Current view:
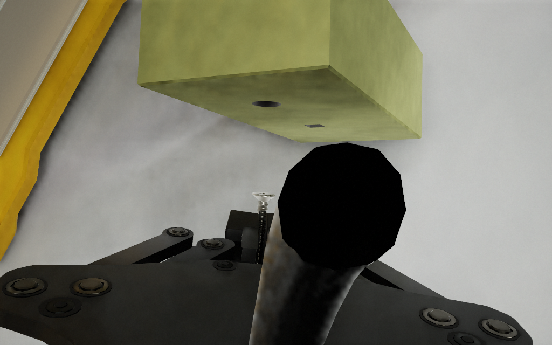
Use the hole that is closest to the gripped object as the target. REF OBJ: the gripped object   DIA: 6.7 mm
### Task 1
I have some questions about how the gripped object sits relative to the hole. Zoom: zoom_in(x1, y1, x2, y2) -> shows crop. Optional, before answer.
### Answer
zoom_in(180, 50, 370, 240)
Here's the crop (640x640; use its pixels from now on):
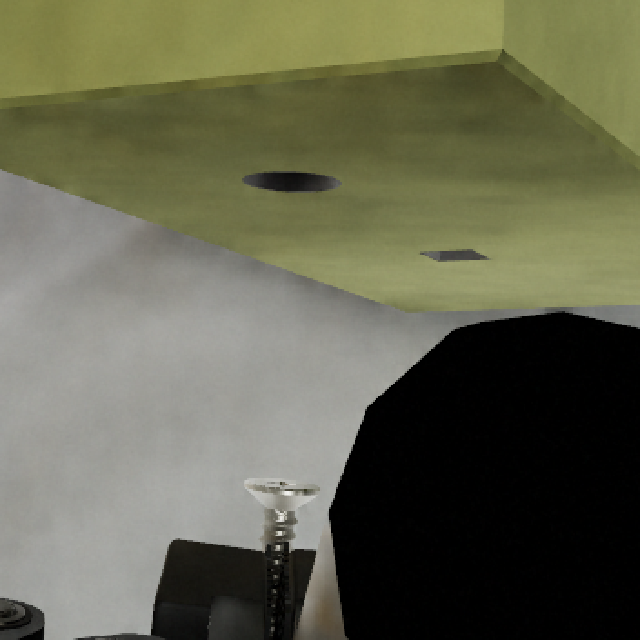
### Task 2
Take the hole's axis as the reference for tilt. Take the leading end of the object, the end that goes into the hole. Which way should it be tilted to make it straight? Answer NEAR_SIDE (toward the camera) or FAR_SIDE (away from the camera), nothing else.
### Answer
FAR_SIDE
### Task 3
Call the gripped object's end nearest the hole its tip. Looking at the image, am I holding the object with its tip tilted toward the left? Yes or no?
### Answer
No
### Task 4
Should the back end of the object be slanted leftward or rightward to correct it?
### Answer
It should be slanted rightward.
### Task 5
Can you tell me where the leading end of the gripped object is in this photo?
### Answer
(282, 483)
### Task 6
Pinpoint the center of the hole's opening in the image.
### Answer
(291, 182)
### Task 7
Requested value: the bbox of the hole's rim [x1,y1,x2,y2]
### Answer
[246, 172, 337, 191]
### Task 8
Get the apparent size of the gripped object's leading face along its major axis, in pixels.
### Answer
77 px
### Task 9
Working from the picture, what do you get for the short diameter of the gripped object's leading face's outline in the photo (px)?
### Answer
10 px
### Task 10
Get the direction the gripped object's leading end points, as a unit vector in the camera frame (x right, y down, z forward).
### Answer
[0.10, -0.99, -0.09]
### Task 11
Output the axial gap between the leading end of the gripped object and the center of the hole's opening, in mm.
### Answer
26.1 mm
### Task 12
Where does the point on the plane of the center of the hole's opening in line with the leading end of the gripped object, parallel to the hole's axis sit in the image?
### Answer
(293, 187)
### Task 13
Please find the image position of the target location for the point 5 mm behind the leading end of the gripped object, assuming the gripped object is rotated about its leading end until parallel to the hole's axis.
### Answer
(280, 541)
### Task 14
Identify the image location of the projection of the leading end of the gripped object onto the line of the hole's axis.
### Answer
(281, 482)
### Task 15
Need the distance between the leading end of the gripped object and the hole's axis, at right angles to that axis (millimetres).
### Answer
2.2 mm
